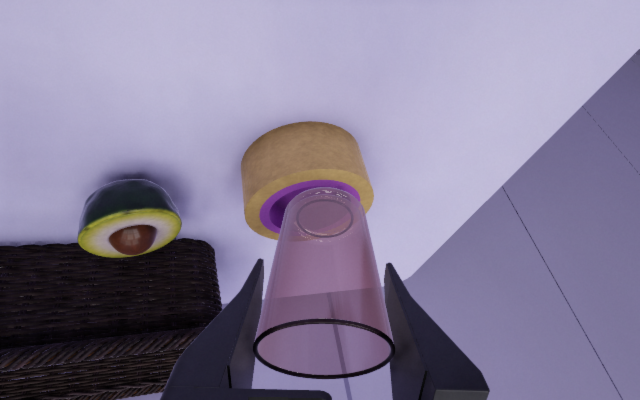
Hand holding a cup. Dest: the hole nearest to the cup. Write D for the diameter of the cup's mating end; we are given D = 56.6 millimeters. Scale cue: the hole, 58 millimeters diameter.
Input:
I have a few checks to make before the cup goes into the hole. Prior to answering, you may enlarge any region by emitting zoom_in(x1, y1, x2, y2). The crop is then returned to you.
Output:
zoom_in(230, 110, 520, 400)
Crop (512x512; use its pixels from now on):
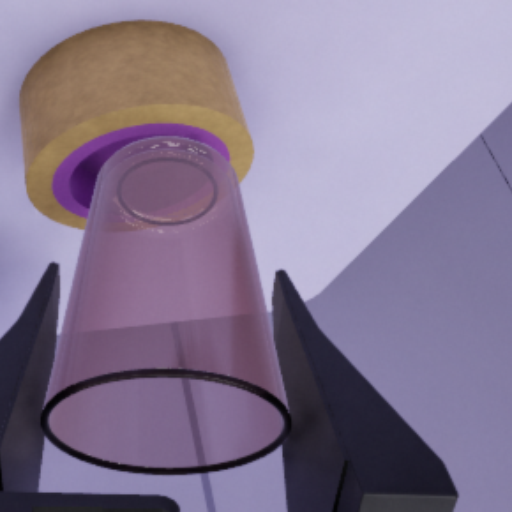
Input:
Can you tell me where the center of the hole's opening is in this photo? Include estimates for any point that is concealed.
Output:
(142, 178)
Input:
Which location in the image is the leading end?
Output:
(167, 181)
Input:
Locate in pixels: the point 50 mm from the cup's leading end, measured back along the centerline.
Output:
(166, 294)
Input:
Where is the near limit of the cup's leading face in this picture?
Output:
(161, 133)
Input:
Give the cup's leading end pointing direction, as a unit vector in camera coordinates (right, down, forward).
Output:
[0.02, -0.71, 0.70]
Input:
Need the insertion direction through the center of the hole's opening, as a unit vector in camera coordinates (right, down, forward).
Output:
[-0.18, -0.82, 0.54]
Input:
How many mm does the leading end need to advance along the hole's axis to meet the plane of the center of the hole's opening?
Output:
7.3 mm
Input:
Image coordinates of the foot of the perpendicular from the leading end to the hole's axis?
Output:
(145, 193)
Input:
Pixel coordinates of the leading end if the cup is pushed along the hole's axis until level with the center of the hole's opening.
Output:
(164, 165)
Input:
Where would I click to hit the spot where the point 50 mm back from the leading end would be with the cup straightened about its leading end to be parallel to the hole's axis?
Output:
(195, 305)
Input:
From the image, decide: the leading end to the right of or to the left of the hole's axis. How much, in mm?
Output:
Right, 9.2 mm
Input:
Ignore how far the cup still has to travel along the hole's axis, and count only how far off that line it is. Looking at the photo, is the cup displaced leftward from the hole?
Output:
No
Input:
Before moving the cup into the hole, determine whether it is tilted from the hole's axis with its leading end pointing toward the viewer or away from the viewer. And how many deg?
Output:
Away, 13°
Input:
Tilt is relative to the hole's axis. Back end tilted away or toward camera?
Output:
toward
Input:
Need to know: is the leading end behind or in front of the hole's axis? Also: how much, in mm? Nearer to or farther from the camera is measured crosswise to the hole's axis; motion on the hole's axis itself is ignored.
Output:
In front, 5.6 mm
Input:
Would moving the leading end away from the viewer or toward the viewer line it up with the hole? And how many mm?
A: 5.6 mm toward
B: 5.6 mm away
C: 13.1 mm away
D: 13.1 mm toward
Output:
B
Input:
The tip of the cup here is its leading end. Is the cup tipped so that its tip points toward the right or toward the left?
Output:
Its tip points toward the right.
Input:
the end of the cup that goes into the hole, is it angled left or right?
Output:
right
